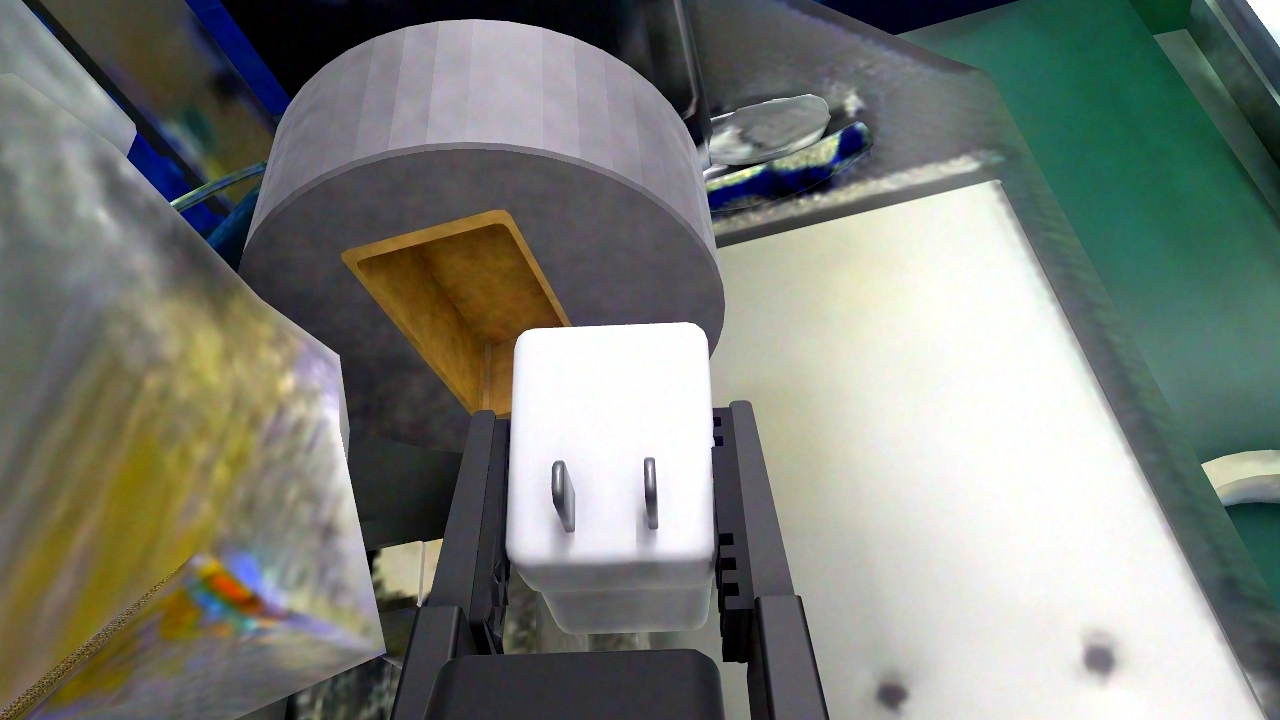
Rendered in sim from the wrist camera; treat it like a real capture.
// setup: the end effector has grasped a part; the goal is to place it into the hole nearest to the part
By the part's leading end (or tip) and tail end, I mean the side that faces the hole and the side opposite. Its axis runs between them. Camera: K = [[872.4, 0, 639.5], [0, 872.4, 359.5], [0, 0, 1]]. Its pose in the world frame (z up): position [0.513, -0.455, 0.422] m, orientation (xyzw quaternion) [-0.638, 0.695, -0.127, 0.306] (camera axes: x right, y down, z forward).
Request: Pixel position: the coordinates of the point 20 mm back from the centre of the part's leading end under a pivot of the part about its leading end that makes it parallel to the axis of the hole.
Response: x=627, y=484

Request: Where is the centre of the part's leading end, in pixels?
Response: x=620, y=397

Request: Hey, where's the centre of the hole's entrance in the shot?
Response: x=490, y=333

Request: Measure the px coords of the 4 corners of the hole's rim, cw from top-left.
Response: x=353, y=261, x=504, y=220, x=601, y=391, x=480, y=418

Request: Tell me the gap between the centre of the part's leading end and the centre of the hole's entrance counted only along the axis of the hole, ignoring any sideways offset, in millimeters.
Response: 30

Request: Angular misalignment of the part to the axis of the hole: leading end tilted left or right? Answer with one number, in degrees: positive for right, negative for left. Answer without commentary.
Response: 2

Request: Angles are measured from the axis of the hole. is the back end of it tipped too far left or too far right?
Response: left

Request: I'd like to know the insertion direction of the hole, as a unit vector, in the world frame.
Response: [1.00, 0.08, 0.00]

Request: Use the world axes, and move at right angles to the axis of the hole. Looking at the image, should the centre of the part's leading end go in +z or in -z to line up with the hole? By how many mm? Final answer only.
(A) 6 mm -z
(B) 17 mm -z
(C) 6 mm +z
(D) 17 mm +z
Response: A

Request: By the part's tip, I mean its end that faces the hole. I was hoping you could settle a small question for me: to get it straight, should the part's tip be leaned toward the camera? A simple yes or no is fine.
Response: No

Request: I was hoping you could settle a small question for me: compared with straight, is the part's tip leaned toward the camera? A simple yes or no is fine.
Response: Yes

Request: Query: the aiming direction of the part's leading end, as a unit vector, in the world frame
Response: [0.99, -0.02, 0.16]

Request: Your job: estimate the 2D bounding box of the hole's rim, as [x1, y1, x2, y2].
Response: [353, 220, 601, 418]

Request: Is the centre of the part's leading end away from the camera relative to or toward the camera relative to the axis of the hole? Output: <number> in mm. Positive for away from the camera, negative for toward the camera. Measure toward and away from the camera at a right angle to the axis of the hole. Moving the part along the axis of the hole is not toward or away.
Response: -16

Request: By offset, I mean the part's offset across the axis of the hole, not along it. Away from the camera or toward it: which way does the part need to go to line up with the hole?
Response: away

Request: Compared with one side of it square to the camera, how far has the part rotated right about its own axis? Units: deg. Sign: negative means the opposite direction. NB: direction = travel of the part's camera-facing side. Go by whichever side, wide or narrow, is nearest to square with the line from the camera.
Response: -3

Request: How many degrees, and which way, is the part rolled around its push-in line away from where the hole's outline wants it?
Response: 13° clockwise.

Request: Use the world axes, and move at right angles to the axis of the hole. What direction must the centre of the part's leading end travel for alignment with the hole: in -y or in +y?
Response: +y

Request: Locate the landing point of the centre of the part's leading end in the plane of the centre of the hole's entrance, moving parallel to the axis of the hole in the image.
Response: x=612, y=287

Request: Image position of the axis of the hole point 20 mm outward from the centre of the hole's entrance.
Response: x=488, y=404
